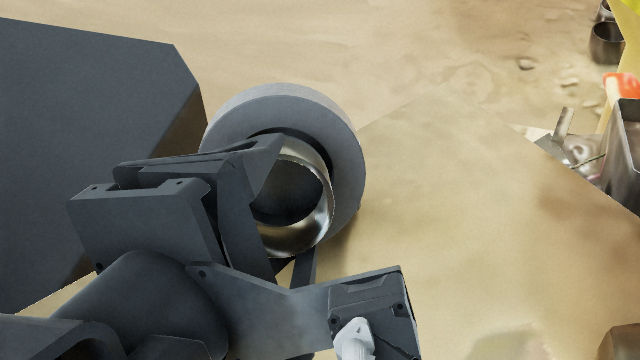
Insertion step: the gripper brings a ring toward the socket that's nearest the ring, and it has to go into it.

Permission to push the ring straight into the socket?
No. Shift the ring 2 mm right and 1 mm away from the camera. Then slide it straight in.
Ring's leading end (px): (276, 184)
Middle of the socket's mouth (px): (280, 177)
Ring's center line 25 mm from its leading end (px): (277, 203)
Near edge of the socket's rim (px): (282, 127)
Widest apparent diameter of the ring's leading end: 106 px
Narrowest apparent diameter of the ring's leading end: 98 px
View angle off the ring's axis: 22 deg
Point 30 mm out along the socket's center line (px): (280, 201)
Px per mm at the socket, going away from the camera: 1.7
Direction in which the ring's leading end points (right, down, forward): [-0.07, -0.37, 0.93]
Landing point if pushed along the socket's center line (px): (276, 176)
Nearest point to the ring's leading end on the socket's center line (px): (280, 186)
